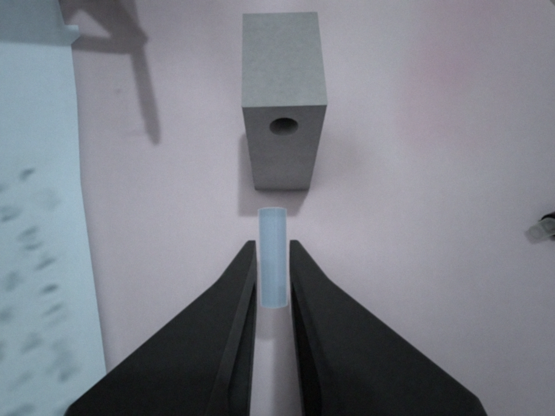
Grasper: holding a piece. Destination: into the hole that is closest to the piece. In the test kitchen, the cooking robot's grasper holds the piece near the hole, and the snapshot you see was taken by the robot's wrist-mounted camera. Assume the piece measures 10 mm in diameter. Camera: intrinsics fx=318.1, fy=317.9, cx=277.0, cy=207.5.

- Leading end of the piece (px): (272, 207)
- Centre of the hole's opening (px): (283, 126)
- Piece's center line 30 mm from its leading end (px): (273, 294)
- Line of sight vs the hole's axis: 54°
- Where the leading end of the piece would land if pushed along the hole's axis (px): (270, 141)
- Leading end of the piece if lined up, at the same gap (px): (287, 197)
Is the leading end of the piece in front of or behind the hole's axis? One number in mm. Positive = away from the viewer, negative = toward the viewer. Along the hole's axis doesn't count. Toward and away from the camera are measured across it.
8.8
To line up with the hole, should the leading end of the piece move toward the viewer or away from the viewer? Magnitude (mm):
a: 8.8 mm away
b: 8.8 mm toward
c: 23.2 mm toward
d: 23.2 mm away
b
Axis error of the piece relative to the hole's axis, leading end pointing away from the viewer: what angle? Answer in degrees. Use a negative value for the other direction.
-17
